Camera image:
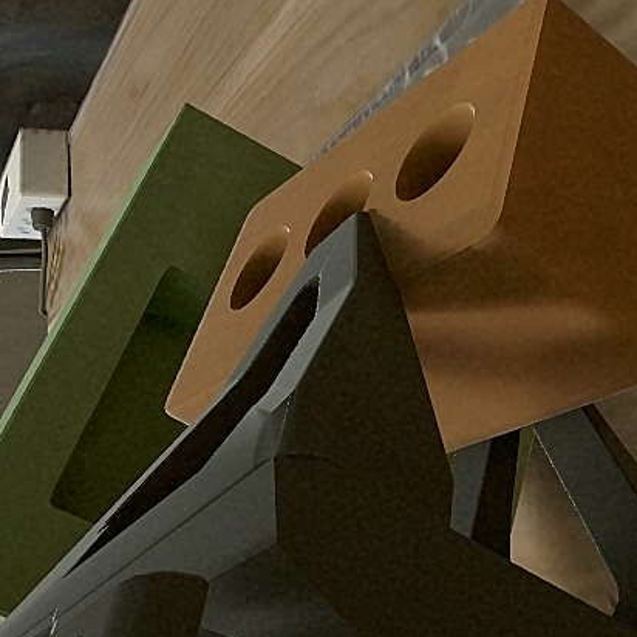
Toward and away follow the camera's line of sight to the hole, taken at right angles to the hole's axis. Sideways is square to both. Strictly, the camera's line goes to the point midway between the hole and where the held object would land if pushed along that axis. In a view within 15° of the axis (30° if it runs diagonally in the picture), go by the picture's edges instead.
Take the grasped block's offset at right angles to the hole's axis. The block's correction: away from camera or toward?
Toward the camera.
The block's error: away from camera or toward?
Away from the camera.
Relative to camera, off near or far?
Far
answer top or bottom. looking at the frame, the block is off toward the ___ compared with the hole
top
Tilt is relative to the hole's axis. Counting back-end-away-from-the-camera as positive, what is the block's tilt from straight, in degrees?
11 degrees
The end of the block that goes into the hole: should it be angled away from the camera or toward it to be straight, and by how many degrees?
Away from the camera, 11°
